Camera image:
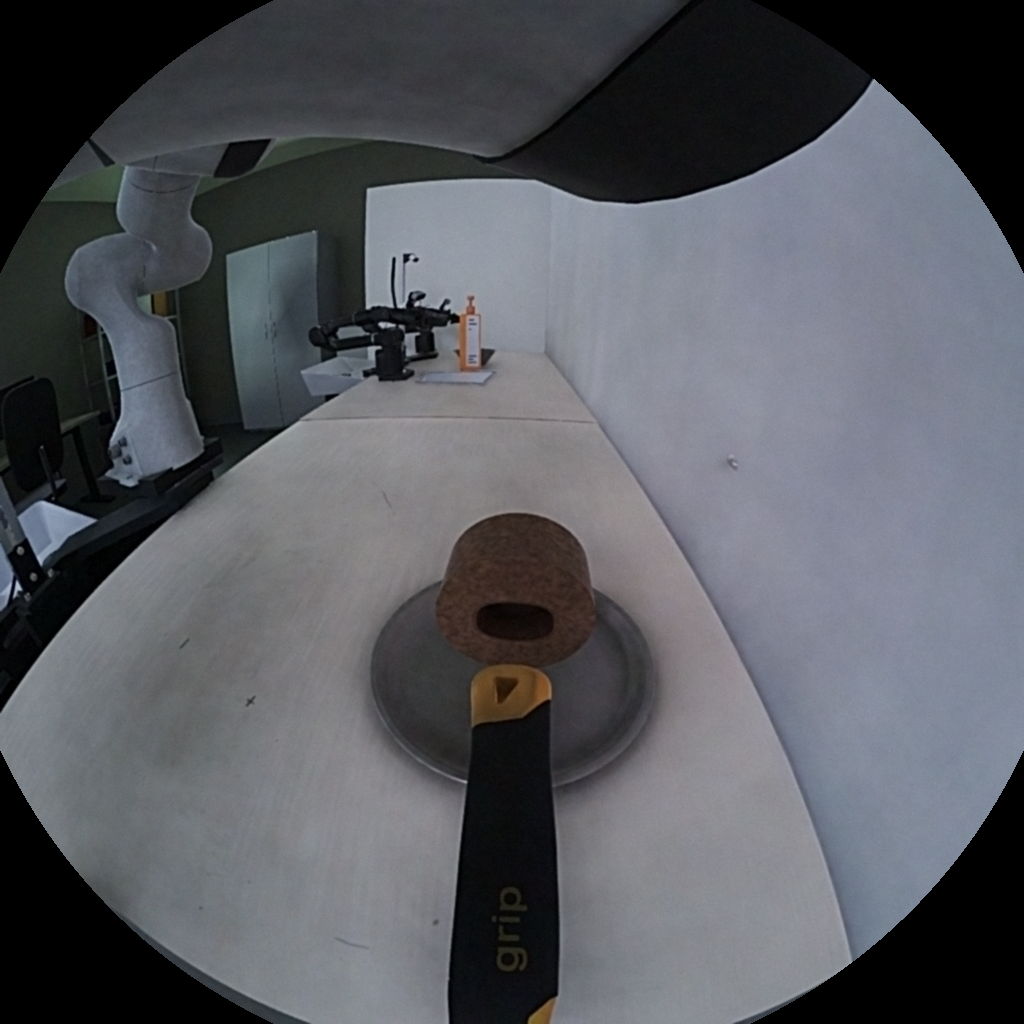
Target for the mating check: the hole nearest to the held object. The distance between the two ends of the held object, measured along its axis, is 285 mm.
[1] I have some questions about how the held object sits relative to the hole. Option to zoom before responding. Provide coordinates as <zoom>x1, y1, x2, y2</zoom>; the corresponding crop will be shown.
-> <zoom>270, 490, 760, 980</zoom>
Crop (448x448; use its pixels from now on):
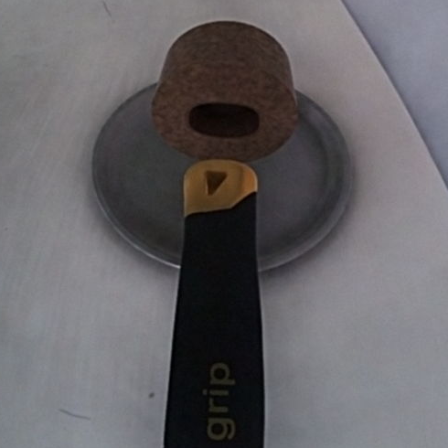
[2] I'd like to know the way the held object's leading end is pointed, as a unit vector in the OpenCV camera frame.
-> [0.03, -0.40, 0.92]
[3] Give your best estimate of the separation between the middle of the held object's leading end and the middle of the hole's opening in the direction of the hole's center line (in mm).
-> 29.3 mm
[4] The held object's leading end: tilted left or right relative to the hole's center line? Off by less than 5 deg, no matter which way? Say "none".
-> none
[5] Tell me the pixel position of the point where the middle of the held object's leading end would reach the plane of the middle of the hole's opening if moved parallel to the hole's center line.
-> (223, 130)
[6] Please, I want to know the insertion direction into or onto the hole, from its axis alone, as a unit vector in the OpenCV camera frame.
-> [0.05, -0.49, 0.87]
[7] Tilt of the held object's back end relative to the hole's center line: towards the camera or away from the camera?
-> towards
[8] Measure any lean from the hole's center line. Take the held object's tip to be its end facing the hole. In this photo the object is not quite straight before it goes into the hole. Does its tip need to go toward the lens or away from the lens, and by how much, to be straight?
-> Toward the lens, 5.9°
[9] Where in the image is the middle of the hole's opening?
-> (223, 121)
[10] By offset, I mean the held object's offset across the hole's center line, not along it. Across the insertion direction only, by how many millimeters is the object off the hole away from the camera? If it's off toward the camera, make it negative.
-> +7.7 mm
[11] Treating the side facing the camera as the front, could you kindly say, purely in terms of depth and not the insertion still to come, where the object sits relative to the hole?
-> Behind it
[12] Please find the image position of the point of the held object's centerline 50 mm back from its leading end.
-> (217, 252)
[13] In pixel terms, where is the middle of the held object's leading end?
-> (220, 170)
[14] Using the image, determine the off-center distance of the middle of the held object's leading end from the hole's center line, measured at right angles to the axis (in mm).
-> 7.7 mm
